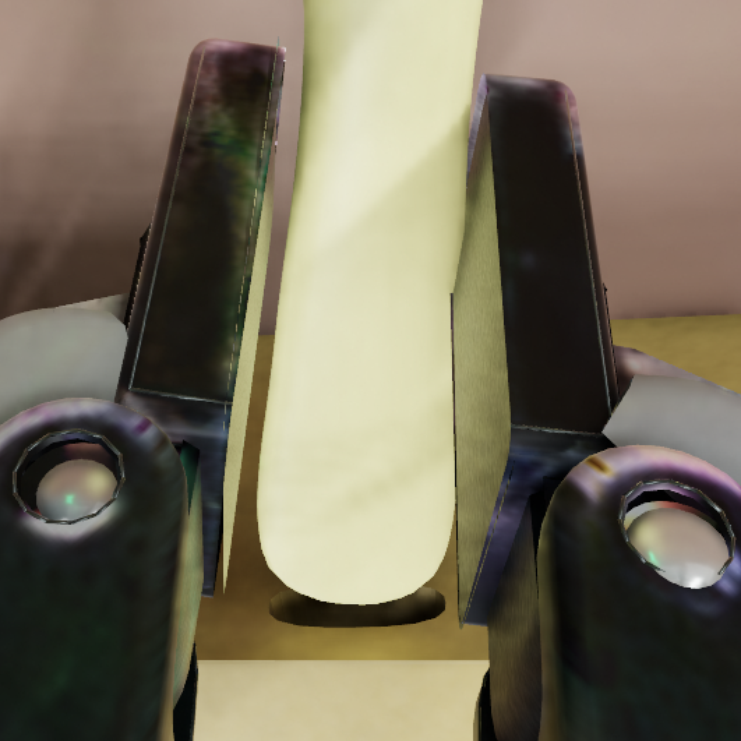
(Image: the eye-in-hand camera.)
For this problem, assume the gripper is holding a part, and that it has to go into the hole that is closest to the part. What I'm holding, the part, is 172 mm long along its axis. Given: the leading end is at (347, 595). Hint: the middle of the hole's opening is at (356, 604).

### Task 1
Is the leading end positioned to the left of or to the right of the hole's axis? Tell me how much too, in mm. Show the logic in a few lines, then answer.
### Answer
Leading end at (347, 595), hole at (356, 604)
Gap along the axis ≈ 4.5 mm
Pushed straight in, it lands at (351, 616)
Its miss has a component of 6.8 px to the left
Scale that way ≈ 7.5 px/mm
Offset = 6.8 / 7.5 = 0.9 mm
So: left, 0.9 mm

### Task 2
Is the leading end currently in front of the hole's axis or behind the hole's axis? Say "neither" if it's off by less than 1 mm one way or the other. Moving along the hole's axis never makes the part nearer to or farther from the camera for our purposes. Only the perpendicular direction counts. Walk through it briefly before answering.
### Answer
Leading end at (347, 595), hole at (356, 604)
Gap along the axis ≈ 4.5 mm
Pushed straight in, it lands at (351, 616)
Its miss has a component of 10.9 px toward the viewer
Scale that way ≈ 6.38 px/mm
Offset = 10.9 / 6.38 = 1.7 mm
So: in front

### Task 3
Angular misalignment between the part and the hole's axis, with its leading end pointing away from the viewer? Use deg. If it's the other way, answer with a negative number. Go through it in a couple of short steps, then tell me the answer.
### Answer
Leading end at (347, 595)
50 mm back along its center line: (371, 340)
If it were straight, that would be at (303, 295)
The difference has a component of 47.3 px toward the viewer
At about 6.26 px/mm, that's 47.3 / 6.26 = 7.6 mm
Its back end leans asin(7.6 / 50) = 9° that way, so its leading end points away from the viewer
So: +9

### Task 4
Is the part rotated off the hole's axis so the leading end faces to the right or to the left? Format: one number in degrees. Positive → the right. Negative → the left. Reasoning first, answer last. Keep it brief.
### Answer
Leading end at (347, 595)
50 mm back along its center line: (371, 340)
If it were straight, that would be at (303, 295)
The difference has a component of 59.4 px to the right
At about 9.9 px/mm, that's 59.4 / 9.9 = 6.0 mm
Its back end leans asin(6.0 / 50) = 7° that way, so its leading end points to the left
So: -7
